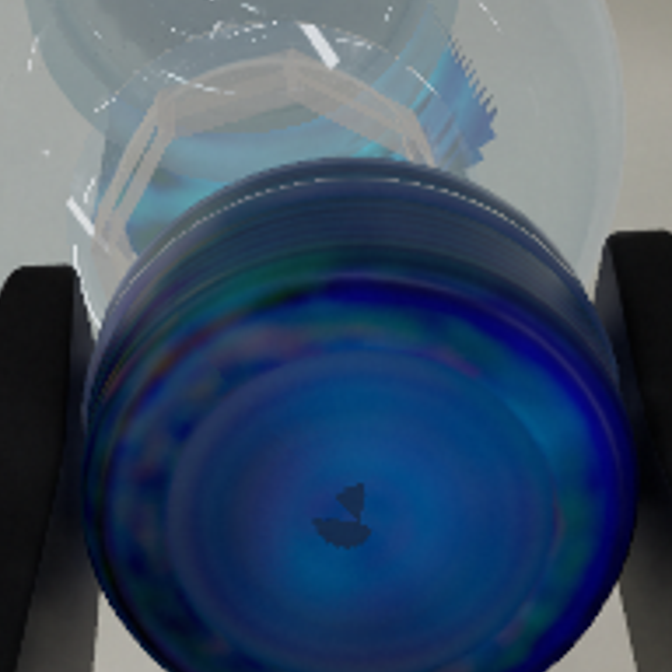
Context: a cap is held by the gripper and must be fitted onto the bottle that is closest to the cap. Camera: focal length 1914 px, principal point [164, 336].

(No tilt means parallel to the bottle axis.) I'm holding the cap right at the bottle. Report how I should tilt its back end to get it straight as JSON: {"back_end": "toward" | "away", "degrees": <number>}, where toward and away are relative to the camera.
{"back_end": "toward", "degrees": 5.8}
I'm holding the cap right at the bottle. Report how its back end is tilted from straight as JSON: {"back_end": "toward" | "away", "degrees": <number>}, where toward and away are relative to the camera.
{"back_end": "away", "degrees": 5.8}
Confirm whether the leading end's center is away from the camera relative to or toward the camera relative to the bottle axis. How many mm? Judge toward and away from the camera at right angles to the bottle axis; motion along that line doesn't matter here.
Away, 2.3 mm
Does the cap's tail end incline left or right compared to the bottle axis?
Left
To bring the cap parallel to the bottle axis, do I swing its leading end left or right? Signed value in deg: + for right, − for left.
-2.1
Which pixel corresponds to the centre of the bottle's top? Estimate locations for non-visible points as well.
[278, 267]
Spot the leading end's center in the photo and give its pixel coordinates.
[345, 393]
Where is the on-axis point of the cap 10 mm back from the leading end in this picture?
[353, 472]
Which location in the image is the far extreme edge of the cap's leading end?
[379, 604]
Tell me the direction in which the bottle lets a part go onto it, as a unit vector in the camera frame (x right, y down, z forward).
[0.02, -0.34, 0.94]
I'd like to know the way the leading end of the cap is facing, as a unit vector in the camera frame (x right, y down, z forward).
[0.04, -0.44, 0.90]
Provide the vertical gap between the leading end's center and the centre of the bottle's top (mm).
20.6 mm
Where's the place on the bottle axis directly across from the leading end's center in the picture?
[291, 367]
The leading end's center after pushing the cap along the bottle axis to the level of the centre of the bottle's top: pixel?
[325, 289]
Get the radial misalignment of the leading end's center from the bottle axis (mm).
3.9 mm
